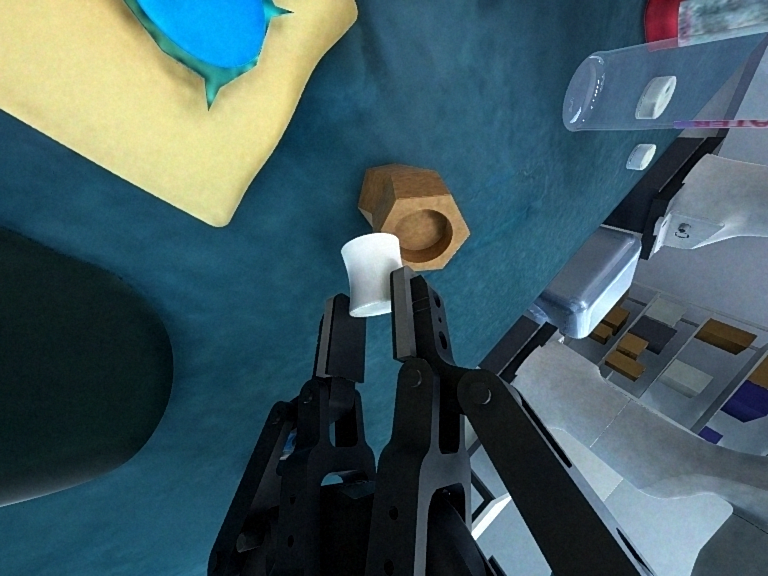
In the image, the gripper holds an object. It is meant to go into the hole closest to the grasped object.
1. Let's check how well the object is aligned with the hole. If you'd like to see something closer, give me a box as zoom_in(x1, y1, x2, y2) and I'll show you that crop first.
zoom_in(230, 120, 490, 380)
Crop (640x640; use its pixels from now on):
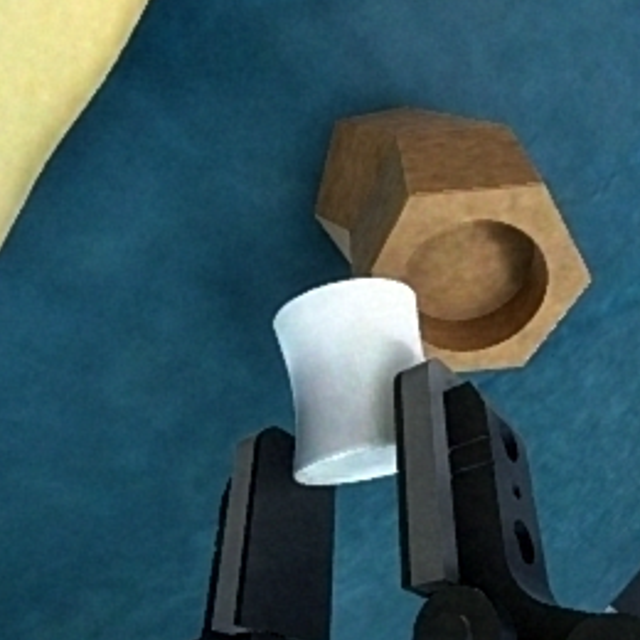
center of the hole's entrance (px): [472, 291]
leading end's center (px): [345, 314]
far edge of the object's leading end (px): [353, 339]
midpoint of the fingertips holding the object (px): [360, 450]
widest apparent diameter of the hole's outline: 154 px
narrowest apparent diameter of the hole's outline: 127 px
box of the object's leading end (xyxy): [274, 279, 415, 344]
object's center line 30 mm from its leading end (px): [377, 460]
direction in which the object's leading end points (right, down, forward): [-0.21, -0.95, 0.25]
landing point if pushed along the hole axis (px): [344, 291]

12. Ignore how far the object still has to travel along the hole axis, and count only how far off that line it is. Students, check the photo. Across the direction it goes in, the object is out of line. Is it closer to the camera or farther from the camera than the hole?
Closer

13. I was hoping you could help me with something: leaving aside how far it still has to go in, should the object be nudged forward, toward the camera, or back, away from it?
back

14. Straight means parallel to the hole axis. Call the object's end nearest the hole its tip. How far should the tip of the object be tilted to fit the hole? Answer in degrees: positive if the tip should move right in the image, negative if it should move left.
+4°

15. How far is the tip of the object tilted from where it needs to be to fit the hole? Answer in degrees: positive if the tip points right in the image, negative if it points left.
-4°

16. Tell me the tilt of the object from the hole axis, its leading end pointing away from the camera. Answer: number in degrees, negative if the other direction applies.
-34

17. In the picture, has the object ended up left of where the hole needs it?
Yes
